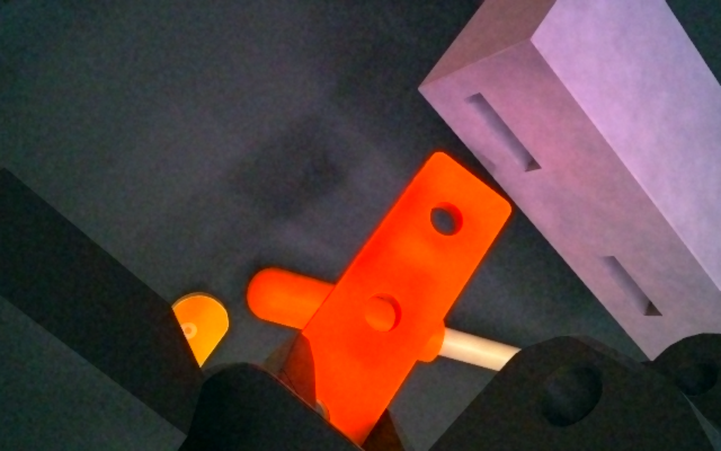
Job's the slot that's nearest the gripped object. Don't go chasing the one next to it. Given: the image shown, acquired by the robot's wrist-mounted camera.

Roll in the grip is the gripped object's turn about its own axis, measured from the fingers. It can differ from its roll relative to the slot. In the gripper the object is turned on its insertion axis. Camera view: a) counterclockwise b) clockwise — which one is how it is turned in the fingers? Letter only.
a

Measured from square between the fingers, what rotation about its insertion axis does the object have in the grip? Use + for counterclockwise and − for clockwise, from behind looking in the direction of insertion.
18°

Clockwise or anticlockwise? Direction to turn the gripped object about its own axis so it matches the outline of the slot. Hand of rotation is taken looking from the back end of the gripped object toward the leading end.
Clockwise

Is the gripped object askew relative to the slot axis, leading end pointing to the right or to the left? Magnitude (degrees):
Right, 1°

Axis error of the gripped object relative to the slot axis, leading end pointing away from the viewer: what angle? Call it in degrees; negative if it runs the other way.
-1

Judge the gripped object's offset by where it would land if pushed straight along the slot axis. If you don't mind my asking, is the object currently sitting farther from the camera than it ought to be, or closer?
farther

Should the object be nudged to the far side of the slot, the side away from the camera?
No
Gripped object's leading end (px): (473, 180)
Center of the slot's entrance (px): (502, 134)
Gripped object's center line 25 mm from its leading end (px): (433, 238)
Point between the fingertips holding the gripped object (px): (326, 381)
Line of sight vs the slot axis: 52°
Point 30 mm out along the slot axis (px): (457, 202)
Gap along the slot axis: 13.9 mm
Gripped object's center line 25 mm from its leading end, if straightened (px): (435, 238)
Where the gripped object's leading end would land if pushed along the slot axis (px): (493, 150)
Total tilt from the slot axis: 2°
